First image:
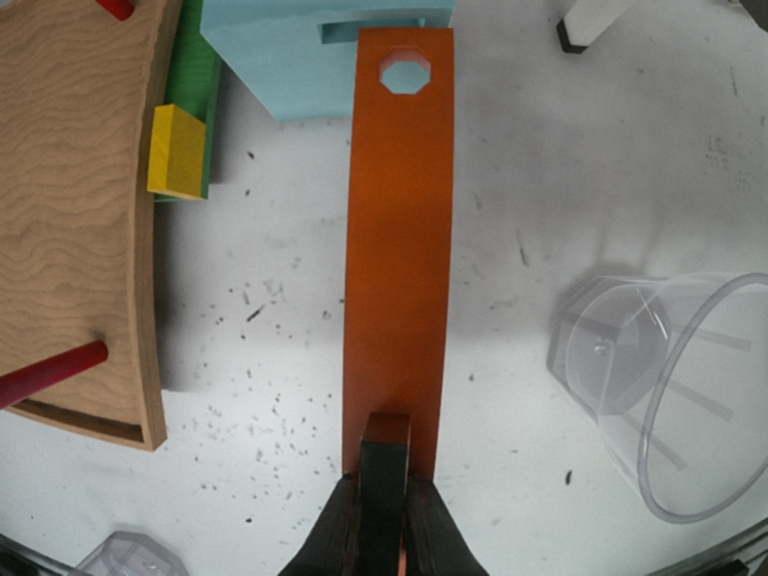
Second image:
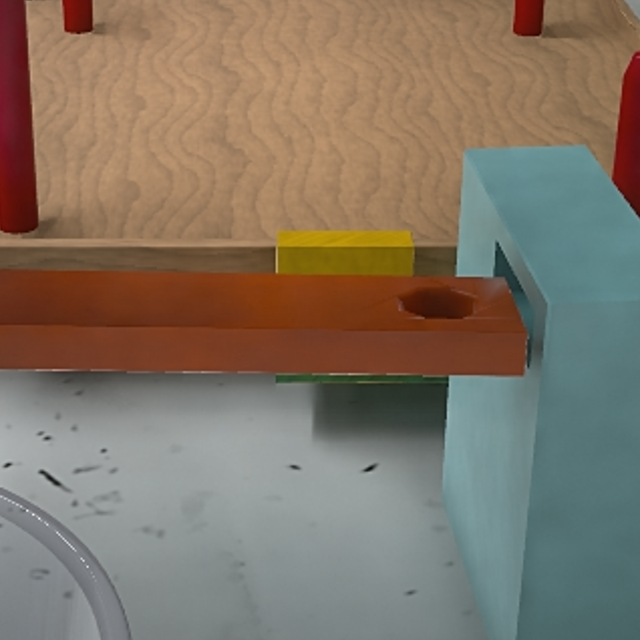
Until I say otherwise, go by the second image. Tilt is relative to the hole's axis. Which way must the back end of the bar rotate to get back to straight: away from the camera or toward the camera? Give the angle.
Toward the camera, 4°
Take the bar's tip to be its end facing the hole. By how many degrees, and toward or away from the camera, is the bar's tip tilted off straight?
4 degrees, toward the camera.
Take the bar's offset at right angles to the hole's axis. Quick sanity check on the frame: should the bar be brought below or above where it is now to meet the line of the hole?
Above
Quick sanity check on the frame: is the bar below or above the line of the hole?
Below
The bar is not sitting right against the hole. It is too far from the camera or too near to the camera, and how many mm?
Too near to the camera, by 8 mm.
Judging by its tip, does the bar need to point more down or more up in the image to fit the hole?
up
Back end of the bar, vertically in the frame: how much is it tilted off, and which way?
3°, up
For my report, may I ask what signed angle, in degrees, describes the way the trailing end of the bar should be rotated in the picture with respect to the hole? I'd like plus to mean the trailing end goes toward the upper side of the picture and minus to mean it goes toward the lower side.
-3°
